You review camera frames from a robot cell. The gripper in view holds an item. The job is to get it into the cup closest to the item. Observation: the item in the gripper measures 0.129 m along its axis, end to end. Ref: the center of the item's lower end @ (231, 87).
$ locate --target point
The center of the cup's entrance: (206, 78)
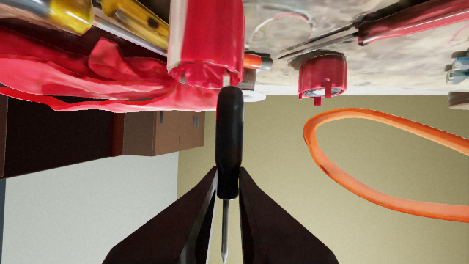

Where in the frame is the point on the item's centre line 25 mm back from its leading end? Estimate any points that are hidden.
(230, 120)

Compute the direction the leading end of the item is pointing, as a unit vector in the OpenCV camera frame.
[0.03, -1.00, 0.02]

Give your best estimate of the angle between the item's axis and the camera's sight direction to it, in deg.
73

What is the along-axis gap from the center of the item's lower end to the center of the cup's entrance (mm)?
2.8

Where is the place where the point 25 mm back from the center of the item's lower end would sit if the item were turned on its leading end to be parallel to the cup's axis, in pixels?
(229, 120)

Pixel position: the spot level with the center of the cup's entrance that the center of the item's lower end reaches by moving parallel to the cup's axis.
(231, 83)

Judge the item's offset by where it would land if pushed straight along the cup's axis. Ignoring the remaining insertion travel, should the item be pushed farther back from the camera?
No.

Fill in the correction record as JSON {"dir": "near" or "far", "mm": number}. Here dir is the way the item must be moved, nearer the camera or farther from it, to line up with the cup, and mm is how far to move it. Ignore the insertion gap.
{"dir": "near", "mm": 6.7}

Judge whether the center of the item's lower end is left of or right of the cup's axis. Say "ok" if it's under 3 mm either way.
right

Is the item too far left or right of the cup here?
right

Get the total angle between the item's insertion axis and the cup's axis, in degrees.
1
